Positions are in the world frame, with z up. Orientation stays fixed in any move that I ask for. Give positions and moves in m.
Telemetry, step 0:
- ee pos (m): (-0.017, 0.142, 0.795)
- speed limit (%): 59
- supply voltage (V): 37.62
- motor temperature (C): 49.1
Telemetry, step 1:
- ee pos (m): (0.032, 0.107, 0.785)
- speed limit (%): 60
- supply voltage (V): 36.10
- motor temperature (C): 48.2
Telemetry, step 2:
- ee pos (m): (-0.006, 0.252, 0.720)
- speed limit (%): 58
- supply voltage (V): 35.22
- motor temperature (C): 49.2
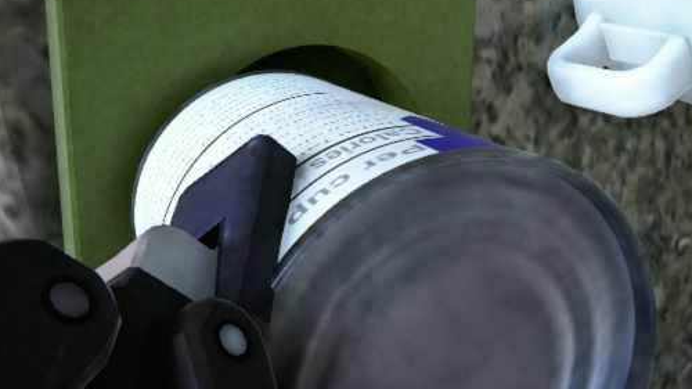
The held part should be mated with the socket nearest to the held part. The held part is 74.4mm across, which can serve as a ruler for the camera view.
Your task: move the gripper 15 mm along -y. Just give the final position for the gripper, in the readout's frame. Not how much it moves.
(-0.006, 0.237, 0.720)

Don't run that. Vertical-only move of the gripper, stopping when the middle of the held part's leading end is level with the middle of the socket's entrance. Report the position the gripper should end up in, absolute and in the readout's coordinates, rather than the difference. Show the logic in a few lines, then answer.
Now at (-0.006, 0.252, 0.720)
Move by (0.000, 0.000, -0.006)
x: -0.006 + 0.000 = -0.006
y: 0.252 + 0.000 = 0.252
z: 0.720 - 0.006 = 0.714
Answer: (-0.006, 0.252, 0.714)

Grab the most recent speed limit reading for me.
58%

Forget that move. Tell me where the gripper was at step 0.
(-0.017, 0.142, 0.795)
